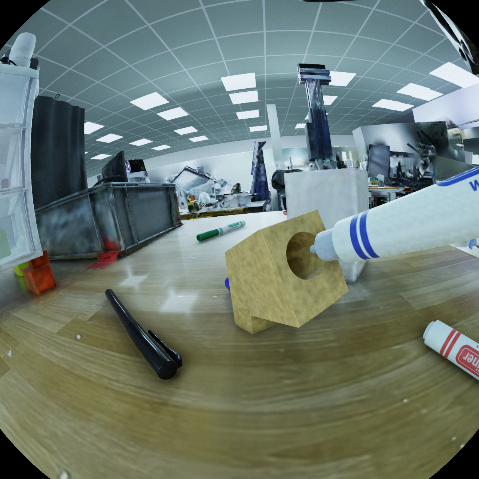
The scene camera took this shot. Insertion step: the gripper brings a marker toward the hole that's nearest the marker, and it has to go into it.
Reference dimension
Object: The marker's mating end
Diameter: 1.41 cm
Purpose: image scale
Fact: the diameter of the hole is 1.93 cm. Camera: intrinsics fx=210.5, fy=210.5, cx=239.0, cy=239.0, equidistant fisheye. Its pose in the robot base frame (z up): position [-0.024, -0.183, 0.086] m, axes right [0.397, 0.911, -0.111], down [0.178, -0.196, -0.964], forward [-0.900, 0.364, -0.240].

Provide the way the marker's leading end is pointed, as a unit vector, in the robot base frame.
[-0.93, -0.05, -0.36]
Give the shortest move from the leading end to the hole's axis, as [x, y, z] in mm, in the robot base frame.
[0.7, -1.1, -1.5]
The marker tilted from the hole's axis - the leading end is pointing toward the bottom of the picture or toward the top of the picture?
Up
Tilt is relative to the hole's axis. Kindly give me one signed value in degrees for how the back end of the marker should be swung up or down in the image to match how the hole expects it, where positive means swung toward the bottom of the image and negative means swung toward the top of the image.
-2°
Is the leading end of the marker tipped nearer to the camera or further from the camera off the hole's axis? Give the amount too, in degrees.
3° nearer
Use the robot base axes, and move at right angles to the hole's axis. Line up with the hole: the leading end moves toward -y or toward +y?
-y
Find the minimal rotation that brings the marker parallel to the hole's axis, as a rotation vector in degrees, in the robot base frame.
[1, -2, -3]
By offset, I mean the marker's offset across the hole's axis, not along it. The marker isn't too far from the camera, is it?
Yes, it is.
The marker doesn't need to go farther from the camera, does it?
No, it doesn't.
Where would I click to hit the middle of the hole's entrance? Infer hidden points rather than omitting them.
(306, 255)
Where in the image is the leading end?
(311, 249)
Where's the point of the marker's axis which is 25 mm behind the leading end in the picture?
(363, 236)
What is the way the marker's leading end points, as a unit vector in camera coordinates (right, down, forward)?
[-0.38, 0.20, 0.91]
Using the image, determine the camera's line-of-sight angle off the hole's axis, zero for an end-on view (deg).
38
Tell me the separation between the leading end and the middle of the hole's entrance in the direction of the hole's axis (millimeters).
2.1
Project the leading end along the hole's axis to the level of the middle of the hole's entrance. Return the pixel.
(307, 250)
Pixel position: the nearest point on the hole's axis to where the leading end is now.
(310, 254)
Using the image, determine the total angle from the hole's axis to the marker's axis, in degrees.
4
